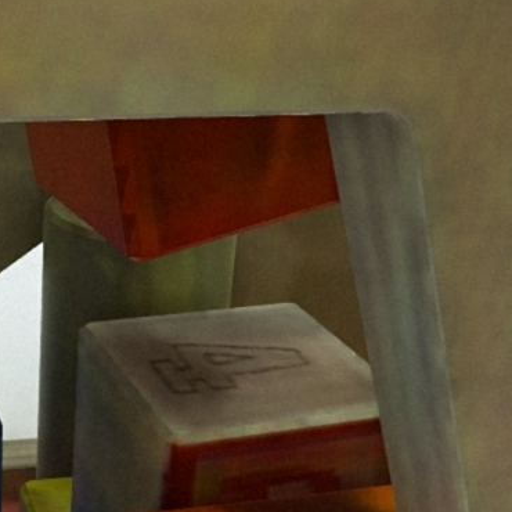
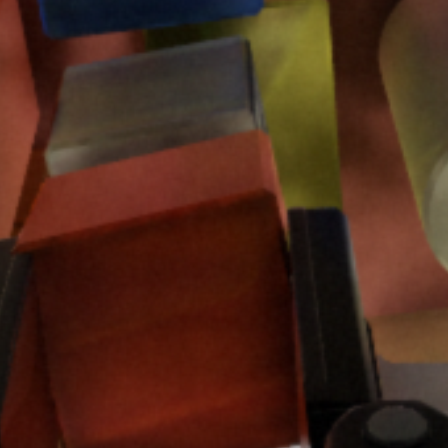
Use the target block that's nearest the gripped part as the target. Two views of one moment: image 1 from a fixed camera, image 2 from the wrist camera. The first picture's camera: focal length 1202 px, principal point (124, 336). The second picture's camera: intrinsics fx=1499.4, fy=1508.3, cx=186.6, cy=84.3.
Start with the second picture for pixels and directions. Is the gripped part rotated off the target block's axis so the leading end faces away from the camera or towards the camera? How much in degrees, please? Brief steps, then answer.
If it were straight, the gripped part would be seen about 30° from end-on
It's seen about 19° from end-on
Its tail end leans 30 - 19 = 11° towards the camera, so its leading end points away from the camera
So: away, 11 deg

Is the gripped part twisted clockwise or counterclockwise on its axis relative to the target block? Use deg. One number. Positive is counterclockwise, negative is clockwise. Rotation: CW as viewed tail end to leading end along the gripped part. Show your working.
Across its leading end, its midline runs from (67, 286) to (292, 235)
Matched to the target block, that would run from (65, 282) to (293, 240)
So it's rolled about 2° counterclockwise
So: 2

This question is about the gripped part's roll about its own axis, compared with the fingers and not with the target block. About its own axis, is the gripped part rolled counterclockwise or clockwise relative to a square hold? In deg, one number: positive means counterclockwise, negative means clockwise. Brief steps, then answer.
Across its leading end, its midline runs from (67, 286) to (292, 235)
Square in the fingers, that would run from (63, 269) to (295, 253)
So it's rolled about 9° counterclockwise
So: 9
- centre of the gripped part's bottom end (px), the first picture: (205, 186)
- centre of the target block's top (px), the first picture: (195, 366)
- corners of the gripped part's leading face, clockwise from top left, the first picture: (33, 186), (260, 123), (401, 187), (134, 269)
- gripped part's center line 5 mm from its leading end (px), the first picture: (199, 141)
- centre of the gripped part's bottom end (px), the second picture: (179, 261)
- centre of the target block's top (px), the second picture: (160, 188)
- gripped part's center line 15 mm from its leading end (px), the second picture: (175, 302)
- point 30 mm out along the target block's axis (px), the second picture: (153, 304)
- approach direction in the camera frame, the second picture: [0.01, -0.40, 0.92]
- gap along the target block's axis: 19.7 mm
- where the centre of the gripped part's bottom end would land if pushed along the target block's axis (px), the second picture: (181, 188)
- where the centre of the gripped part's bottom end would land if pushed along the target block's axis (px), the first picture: (190, 354)

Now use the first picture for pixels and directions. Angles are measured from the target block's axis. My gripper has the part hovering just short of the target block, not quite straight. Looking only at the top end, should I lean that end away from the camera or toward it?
Away from the camera.
